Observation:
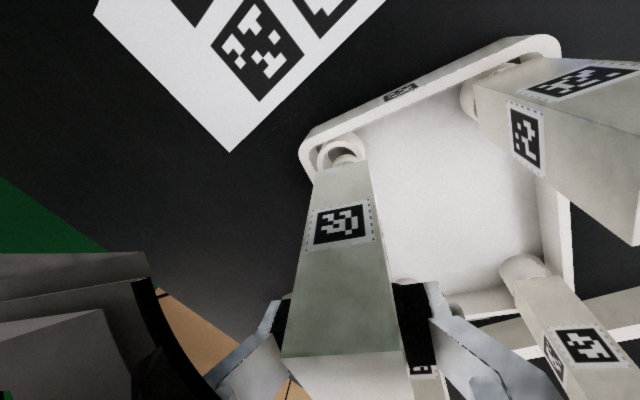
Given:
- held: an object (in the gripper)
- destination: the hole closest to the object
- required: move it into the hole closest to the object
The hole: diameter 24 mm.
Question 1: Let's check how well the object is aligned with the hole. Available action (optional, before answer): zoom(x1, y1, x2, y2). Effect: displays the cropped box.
zoom(270, 120, 400, 250)
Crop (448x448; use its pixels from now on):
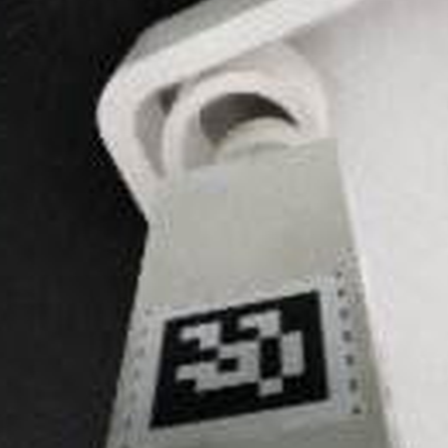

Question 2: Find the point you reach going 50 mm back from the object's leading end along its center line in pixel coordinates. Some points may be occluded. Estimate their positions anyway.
[269, 317]

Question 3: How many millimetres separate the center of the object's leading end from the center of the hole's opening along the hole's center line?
1.4 mm

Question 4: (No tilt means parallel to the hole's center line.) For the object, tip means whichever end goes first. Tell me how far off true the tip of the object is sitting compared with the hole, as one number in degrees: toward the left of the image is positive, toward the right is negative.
5°

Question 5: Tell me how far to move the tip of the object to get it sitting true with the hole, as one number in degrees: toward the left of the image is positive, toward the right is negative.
-5°

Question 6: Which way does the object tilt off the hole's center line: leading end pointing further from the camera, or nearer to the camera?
Nearer

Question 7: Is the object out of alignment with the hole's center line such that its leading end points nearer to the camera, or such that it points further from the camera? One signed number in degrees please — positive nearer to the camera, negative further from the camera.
+3

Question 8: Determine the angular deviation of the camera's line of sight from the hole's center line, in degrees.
23°

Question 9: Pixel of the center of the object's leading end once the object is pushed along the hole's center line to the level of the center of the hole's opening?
[266, 160]

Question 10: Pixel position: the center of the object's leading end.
[265, 163]

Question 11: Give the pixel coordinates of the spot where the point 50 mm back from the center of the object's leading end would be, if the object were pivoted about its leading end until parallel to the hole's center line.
[244, 299]

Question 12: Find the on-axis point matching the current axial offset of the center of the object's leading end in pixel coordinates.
[241, 154]

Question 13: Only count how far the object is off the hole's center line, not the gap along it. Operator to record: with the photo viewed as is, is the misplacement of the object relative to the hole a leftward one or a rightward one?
Rightward

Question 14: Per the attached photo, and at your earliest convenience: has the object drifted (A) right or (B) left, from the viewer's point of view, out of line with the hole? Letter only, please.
A

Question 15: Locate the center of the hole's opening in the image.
[242, 151]
